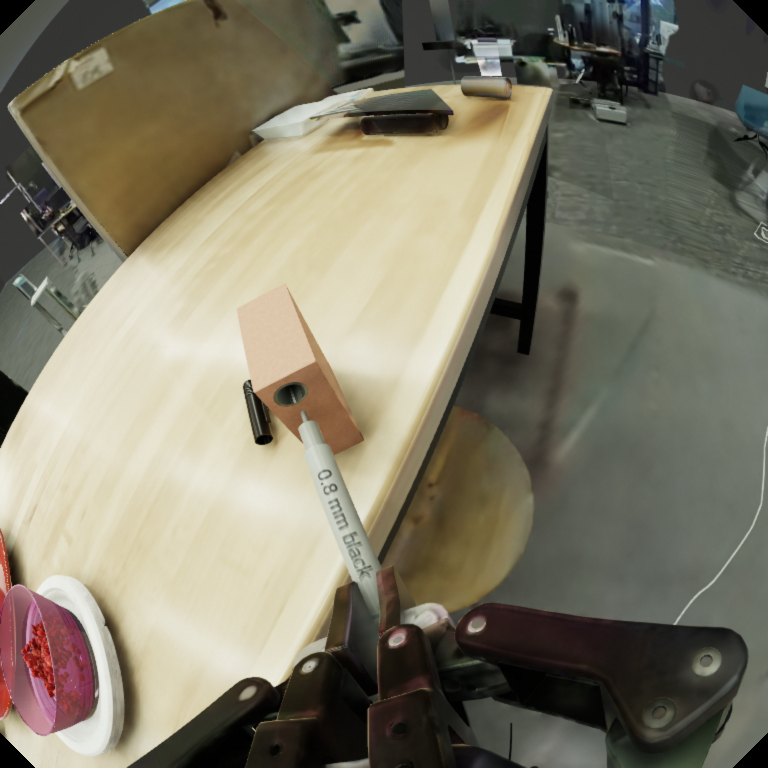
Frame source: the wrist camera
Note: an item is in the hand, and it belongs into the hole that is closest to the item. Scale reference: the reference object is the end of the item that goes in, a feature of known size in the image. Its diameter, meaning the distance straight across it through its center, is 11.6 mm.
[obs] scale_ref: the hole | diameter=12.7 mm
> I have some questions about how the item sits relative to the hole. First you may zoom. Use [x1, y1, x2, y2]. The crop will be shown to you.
[230, 330, 370, 470]
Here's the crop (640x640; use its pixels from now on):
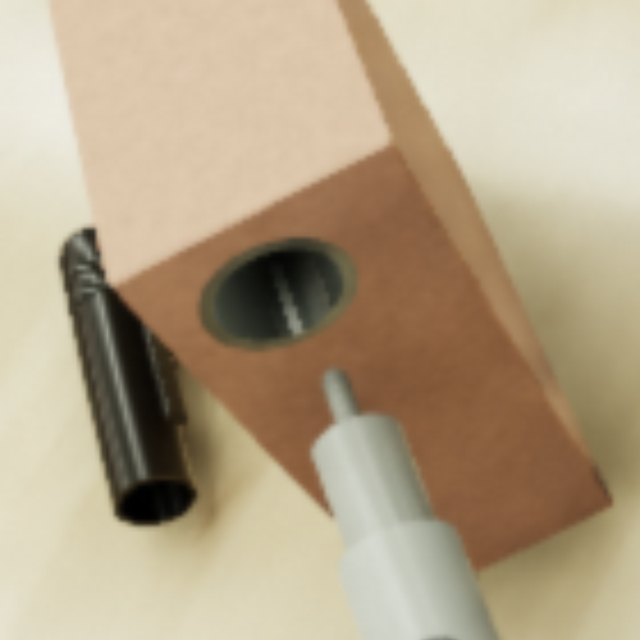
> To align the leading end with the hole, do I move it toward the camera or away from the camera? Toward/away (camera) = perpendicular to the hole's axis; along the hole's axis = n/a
toward
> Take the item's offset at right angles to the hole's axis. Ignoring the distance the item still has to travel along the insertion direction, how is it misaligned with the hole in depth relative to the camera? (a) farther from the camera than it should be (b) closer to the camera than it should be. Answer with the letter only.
a
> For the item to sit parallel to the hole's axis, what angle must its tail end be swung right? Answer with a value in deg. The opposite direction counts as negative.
-0.1
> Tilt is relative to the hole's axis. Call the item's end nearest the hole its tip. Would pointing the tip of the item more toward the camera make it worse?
Yes
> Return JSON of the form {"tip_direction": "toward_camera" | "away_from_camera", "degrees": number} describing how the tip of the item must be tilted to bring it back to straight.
{"tip_direction": "away_from_camera", "degrees": 4.2}
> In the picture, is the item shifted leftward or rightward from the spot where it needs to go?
It's shifted rightward.
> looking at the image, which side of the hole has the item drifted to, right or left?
right
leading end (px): (331, 370)
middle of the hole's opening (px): (278, 296)
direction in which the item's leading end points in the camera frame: [-0.40, -0.76, 0.51]
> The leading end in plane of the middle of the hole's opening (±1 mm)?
no
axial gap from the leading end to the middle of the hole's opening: 3.2 mm
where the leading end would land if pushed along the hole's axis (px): (323, 345)
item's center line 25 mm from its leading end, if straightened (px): (410, 586)
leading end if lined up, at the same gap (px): (287, 321)
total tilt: 4.2°
